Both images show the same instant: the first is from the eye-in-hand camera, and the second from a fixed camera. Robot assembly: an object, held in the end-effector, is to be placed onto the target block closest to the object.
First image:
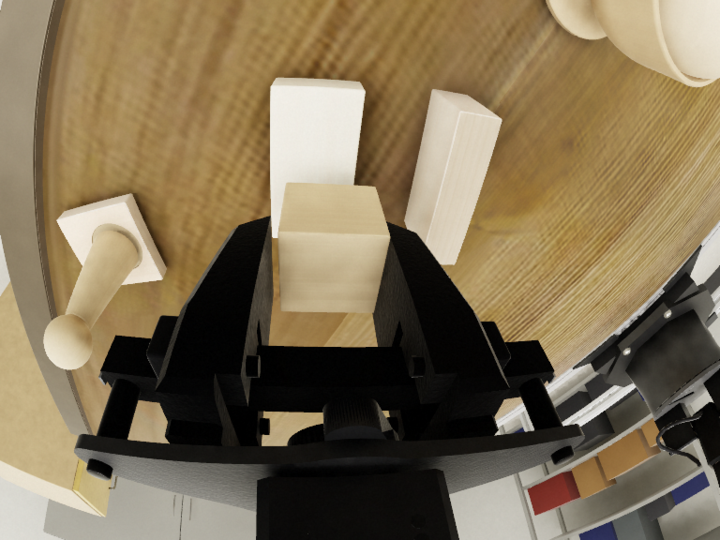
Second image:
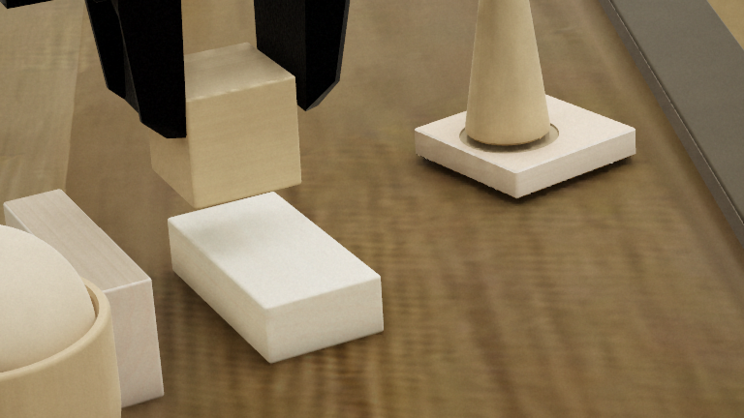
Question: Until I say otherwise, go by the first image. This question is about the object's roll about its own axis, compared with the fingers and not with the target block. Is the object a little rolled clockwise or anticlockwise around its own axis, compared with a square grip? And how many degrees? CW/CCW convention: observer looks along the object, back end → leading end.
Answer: 0.3° anticlockwise
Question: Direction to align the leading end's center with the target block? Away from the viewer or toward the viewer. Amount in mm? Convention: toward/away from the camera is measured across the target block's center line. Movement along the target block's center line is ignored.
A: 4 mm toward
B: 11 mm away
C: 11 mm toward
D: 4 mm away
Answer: C
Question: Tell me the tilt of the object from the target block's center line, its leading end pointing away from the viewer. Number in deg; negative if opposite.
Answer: +1.2
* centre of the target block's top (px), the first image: [312, 170]
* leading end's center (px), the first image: [328, 221]
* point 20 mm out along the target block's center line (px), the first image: [312, 199]
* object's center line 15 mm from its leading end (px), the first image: [329, 248]
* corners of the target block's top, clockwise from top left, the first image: [269, 85], [366, 90], [347, 240], [271, 239]
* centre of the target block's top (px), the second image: [269, 245]
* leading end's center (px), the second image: [226, 177]
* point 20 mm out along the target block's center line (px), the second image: [263, 169]
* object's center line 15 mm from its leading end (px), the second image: [221, 120]
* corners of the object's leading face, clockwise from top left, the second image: [151, 169], [255, 145], [302, 184], [194, 210]
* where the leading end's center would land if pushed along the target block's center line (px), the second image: [231, 235]
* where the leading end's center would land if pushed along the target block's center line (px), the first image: [326, 197]
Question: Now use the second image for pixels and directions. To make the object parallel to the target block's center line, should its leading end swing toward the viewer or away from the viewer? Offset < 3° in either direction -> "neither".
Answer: neither
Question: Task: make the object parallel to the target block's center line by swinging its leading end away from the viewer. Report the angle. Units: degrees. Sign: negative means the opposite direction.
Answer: -0.9
